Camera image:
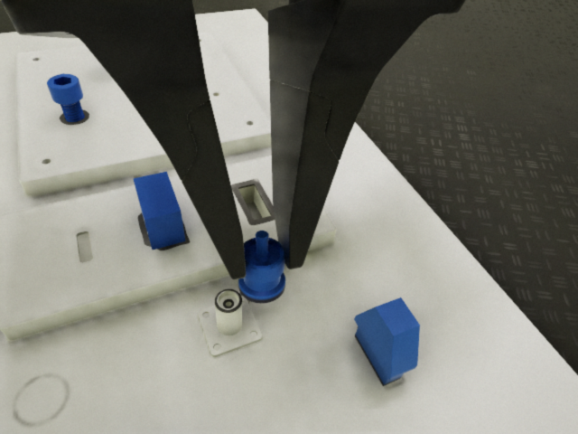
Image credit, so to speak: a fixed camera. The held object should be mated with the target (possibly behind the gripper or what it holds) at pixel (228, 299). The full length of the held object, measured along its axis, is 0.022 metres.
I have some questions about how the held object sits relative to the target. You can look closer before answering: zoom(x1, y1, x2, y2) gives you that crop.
zoom(210, 190, 360, 340)
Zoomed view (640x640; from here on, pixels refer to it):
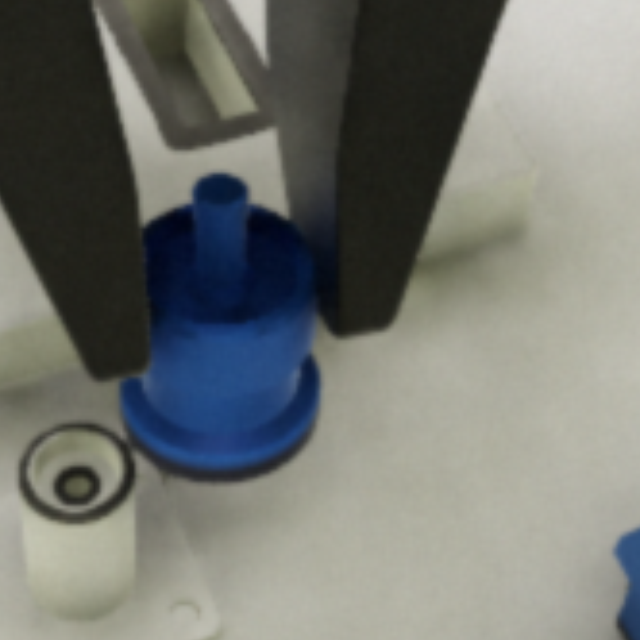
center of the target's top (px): [76, 469]
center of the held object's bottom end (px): [220, 407]
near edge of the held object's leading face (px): [222, 488]
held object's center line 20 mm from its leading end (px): [220, 212]
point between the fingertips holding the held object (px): [239, 322]
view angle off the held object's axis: 40 degrees
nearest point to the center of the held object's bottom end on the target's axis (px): [75, 457]
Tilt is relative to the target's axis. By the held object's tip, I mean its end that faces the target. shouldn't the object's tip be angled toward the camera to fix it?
no
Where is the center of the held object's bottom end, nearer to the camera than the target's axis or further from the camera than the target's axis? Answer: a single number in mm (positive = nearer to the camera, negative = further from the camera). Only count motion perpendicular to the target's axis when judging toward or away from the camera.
-4.1
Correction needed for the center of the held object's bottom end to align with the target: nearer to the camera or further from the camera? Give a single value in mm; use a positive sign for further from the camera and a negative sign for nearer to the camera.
-4.1
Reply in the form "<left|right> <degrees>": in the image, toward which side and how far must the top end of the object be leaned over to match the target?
right 2
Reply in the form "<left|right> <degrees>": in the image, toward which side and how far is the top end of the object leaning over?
left 2
